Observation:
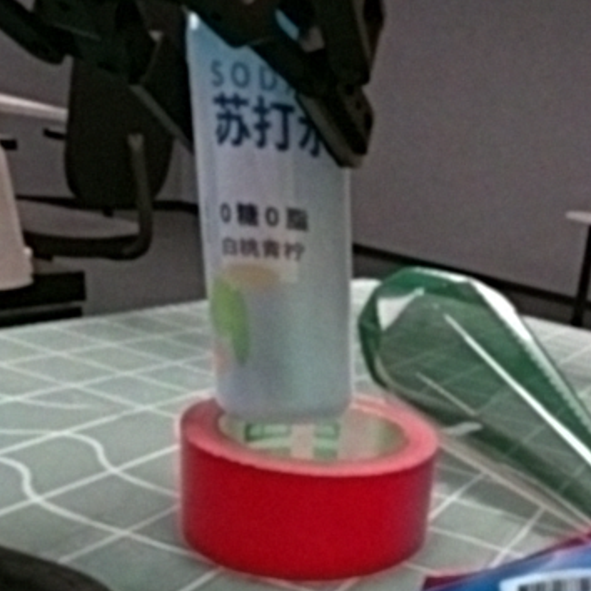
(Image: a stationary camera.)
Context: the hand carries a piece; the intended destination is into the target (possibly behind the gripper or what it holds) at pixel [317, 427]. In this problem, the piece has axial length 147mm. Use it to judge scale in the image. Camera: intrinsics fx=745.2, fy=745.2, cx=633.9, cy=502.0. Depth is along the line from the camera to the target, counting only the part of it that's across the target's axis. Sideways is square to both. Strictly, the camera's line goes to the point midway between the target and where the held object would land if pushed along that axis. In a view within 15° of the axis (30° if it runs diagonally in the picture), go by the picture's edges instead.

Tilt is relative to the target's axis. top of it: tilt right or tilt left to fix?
right

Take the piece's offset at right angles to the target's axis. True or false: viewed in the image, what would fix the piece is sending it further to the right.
True

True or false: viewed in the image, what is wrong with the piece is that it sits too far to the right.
False

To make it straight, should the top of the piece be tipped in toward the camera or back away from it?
It should be tipped 9 degrees in toward the camera.

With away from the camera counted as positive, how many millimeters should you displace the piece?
6.1 mm
